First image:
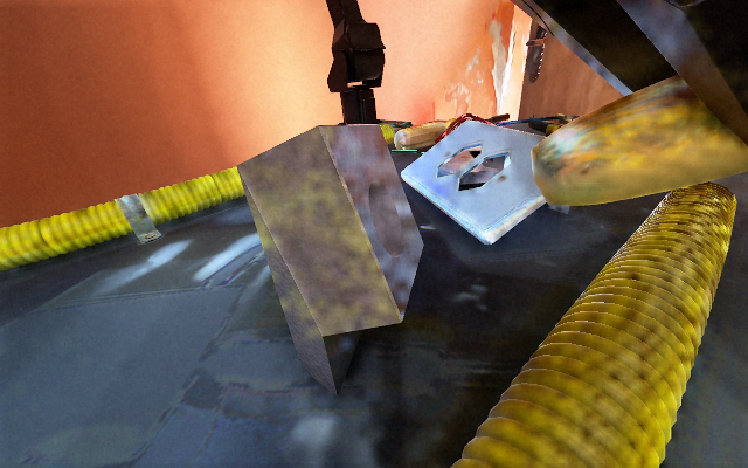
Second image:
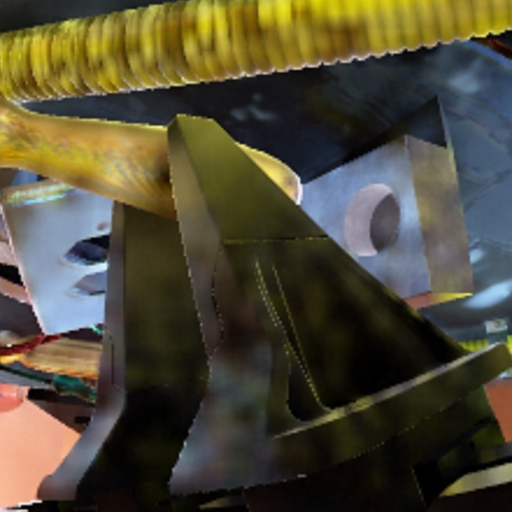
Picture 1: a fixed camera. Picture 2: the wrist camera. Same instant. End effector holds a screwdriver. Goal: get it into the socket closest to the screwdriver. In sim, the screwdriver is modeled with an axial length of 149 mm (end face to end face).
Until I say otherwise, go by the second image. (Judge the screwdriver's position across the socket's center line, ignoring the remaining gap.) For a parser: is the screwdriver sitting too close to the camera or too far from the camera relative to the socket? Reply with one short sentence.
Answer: It is too close to the camera.
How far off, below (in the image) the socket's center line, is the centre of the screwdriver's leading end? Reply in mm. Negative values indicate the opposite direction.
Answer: -2.2
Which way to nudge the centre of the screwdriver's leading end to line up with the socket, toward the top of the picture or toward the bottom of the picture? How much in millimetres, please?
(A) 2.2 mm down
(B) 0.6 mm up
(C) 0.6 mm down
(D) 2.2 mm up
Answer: A
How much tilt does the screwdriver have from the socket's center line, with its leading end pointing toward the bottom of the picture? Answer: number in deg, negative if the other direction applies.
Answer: -1
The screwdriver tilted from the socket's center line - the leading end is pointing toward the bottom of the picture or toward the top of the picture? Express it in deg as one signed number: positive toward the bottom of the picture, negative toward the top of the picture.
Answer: -1
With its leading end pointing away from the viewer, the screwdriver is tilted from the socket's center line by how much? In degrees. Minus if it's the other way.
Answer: 0
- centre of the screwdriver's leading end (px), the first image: (533, 178)
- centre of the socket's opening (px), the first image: (387, 218)
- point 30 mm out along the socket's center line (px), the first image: (504, 180)
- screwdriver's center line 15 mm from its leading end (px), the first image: (616, 152)
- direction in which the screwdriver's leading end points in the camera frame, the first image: [-0.89, 0.28, 0.36]
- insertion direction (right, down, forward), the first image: [-0.89, 0.27, 0.36]
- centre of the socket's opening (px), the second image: (370, 220)
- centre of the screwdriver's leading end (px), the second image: (288, 196)
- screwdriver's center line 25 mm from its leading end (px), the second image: (206, 180)
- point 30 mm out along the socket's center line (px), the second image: (296, 206)
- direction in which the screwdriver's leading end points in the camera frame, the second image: [0.81, 0.22, 0.55]
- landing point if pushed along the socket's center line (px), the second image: (379, 214)
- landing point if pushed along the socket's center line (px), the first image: (385, 224)
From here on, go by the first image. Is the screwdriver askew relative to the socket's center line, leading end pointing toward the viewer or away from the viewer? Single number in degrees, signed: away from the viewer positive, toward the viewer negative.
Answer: 0
